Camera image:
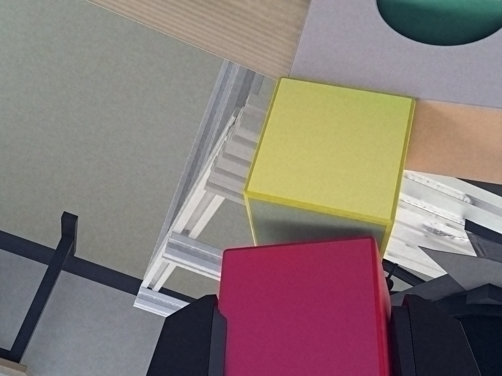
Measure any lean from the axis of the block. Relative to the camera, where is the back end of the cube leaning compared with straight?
Toward the camera

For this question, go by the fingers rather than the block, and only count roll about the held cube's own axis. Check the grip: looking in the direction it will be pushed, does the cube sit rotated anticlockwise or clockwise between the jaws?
It sits rotated anticlockwise between the jaws.

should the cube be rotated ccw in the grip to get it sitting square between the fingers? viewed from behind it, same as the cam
no

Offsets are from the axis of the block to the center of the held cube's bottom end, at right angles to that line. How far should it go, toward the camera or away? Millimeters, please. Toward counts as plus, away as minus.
+5 mm

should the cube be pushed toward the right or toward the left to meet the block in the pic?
toward the left

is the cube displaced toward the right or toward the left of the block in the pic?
toward the right

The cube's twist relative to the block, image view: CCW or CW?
CCW

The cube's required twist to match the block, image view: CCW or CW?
CW

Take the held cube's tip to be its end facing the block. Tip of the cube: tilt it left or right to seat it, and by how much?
Right by 12.0°

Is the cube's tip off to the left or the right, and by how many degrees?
The left, 12.0°
